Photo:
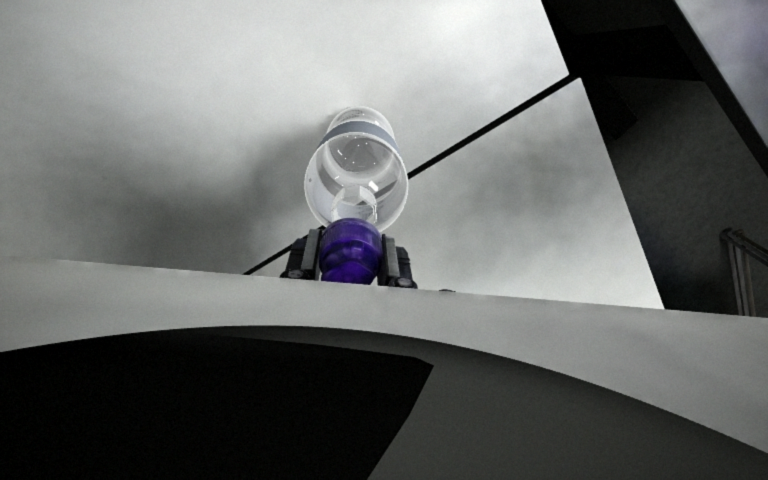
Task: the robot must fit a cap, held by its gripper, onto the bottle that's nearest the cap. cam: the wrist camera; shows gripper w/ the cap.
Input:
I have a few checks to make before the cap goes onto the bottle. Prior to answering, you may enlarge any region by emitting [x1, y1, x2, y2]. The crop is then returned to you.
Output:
[290, 190, 410, 310]
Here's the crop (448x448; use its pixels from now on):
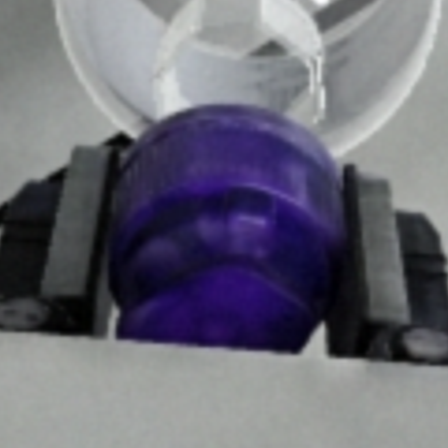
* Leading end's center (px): (229, 199)
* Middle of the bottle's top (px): (237, 101)
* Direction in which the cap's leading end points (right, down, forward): [-0.03, -0.60, 0.80]
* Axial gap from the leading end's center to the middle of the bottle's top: 0.025 m
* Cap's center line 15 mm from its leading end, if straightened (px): (224, 250)
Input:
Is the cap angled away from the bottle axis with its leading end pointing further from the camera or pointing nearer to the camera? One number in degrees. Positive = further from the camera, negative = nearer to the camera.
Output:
-11.6
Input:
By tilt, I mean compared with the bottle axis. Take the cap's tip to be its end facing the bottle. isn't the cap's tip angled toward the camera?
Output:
yes
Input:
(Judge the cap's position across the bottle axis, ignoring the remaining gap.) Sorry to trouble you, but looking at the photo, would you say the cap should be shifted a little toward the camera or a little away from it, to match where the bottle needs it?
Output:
toward
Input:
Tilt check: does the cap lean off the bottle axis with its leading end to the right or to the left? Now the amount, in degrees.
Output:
1.0° left
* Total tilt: 11.6°
